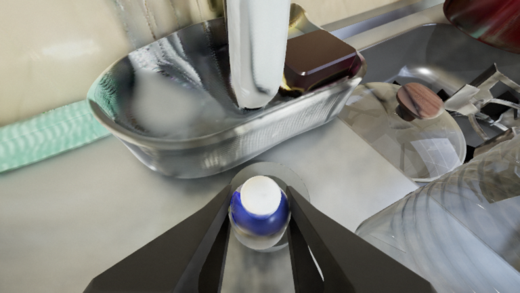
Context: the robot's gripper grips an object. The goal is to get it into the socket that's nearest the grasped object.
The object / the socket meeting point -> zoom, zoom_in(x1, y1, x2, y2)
zoom_in(180, 123, 350, 293)
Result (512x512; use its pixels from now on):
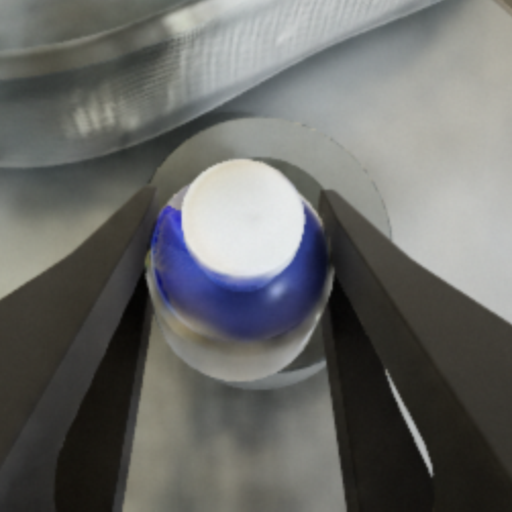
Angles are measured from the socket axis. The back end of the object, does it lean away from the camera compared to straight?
Yes
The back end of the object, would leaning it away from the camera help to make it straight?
No
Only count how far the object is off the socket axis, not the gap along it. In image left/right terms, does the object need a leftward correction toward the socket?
No
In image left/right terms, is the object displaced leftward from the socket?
Yes
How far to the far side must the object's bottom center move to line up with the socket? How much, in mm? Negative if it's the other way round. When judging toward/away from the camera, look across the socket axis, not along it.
19.5
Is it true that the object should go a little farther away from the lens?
Yes
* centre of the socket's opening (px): (263, 228)
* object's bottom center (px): (237, 288)
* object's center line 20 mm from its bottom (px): (242, 248)
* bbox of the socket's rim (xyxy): [186, 157, 342, 310]
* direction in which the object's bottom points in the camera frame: [-0.05, 0.62, 0.78]
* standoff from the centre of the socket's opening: 19.6 mm
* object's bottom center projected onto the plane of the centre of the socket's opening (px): (234, 310)
